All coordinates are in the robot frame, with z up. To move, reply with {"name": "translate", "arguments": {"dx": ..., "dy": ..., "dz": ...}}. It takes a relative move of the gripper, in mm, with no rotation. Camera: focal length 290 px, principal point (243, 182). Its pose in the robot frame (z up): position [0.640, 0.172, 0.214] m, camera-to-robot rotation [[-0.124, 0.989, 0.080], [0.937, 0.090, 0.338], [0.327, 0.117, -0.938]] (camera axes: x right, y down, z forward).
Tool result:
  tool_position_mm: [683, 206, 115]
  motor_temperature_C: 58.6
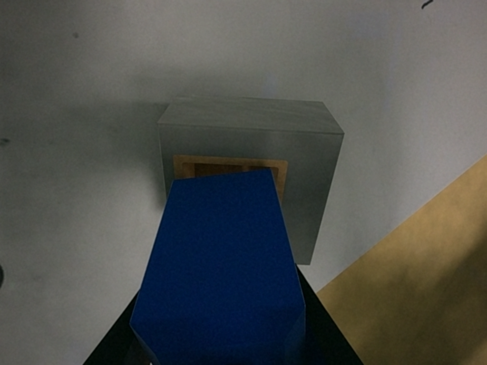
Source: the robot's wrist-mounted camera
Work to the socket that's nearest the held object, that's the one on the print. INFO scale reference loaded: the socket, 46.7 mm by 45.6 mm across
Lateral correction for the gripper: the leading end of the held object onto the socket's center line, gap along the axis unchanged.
{"name": "translate", "arguments": {"dx": 0, "dy": 0, "dz": 0}}

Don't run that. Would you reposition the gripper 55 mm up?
{"name": "translate", "arguments": {"dx": 0, "dy": 0, "dz": 55}}
